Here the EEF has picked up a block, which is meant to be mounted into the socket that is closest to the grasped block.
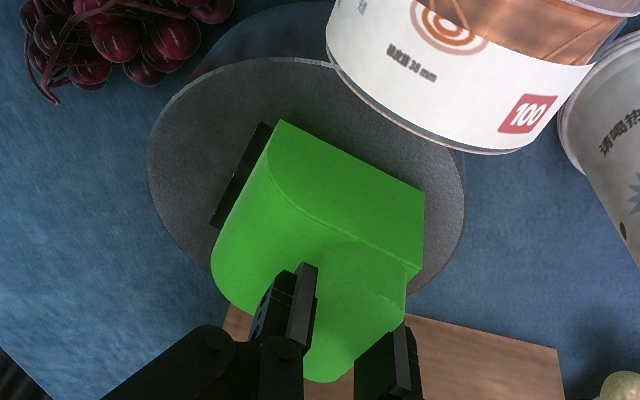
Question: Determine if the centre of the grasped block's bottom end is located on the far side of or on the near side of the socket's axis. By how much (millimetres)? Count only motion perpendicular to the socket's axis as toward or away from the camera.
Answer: 6.7 mm to the near side

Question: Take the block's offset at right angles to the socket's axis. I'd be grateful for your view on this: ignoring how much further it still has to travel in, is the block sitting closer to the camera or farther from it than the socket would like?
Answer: closer

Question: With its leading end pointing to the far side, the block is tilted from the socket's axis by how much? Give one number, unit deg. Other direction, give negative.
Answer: -1.4

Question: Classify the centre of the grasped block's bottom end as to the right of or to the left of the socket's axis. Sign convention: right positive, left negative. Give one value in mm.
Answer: 6.9

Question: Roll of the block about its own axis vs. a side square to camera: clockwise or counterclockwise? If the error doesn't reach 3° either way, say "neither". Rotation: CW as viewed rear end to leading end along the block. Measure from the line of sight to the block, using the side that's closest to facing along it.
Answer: clockwise

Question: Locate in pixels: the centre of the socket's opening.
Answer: (300, 210)

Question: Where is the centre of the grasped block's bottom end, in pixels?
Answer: (318, 207)

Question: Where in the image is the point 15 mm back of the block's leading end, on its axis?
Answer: (311, 233)

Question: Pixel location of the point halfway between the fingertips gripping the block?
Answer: (338, 314)

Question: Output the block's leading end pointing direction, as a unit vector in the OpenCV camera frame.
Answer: [0.17, -0.65, 0.74]

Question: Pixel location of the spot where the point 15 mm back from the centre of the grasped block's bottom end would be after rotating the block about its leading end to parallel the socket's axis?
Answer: (311, 232)

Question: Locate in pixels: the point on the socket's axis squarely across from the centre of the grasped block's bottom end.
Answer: (298, 214)
